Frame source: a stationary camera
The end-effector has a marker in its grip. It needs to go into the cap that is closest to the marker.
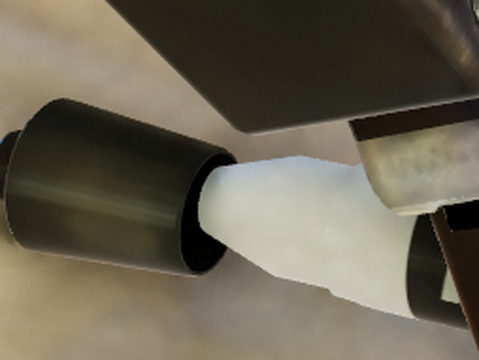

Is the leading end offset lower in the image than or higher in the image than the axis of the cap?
higher
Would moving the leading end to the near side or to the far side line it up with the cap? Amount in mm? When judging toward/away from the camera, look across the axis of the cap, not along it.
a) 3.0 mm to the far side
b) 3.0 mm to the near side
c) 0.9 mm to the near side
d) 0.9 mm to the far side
d
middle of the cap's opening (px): (211, 212)
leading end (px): (214, 199)
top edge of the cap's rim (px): (225, 153)
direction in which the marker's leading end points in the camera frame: [-0.91, -0.18, 0.37]
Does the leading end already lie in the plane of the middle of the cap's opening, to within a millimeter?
yes
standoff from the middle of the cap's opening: 0.5 mm
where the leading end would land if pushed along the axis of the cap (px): (210, 199)
